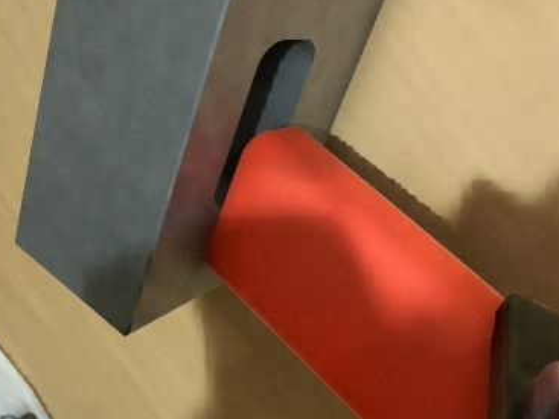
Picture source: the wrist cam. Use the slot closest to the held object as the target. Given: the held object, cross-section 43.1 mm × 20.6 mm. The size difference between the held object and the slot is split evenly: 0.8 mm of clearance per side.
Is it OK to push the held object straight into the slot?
Not yet. Tilt the held object's back end 6° toward the top of the picture and 6° further from the camera, pivoting on its leading end. Roll it 3° clockwise, as seen from its back end. Move the held object 16.5 mm toward the top of the picture and 11.4 mm nearer to the camera. Then push it straight in.
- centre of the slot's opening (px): (265, 125)
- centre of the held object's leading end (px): (253, 197)
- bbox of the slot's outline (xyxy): [214, 39, 315, 206]
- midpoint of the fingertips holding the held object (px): (491, 395)
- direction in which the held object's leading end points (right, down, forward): [-0.72, -0.58, 0.38]
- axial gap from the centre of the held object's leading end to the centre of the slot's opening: 2.8 mm
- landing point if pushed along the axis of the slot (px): (244, 192)
